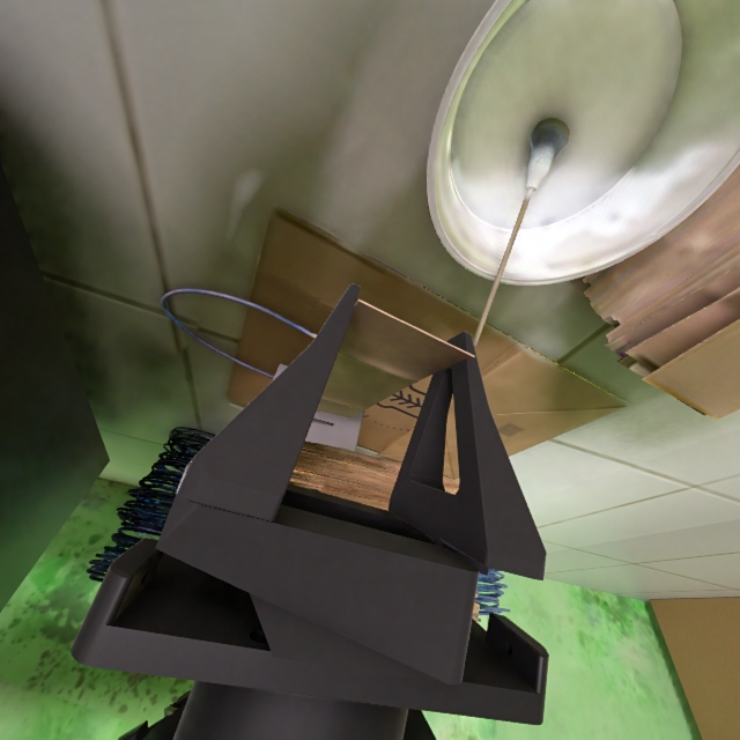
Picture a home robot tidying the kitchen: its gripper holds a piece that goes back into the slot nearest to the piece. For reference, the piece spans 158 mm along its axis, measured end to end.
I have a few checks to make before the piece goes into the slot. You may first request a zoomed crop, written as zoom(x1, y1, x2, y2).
zoom(210, 310, 420, 520)
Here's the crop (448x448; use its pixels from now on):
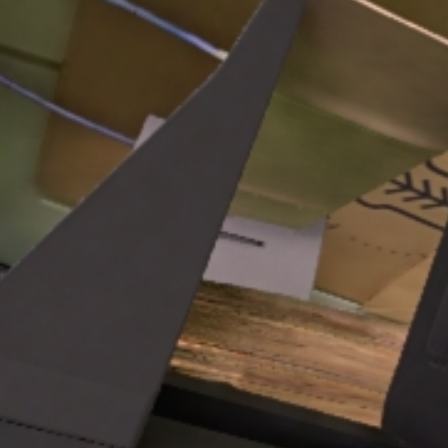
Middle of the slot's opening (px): (206, 229)
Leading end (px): (242, 216)
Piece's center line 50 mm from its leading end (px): (275, 187)
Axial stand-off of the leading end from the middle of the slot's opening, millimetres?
Hard to tell from nearly end-on: roughly 0 to 9 mm. A look from the side would settle it.
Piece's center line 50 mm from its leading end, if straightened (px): (277, 213)
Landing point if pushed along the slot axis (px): (239, 217)
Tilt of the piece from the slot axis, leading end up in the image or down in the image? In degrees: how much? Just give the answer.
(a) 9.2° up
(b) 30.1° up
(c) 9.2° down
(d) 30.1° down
c
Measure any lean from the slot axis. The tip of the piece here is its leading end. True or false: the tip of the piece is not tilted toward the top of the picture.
True
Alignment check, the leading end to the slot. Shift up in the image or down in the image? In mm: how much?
Down, 4.9 mm
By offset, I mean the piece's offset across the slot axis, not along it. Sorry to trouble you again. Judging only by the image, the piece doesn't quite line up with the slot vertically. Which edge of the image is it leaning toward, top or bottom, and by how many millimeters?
Top, 4.9 mm
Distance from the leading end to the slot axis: 13.4 mm
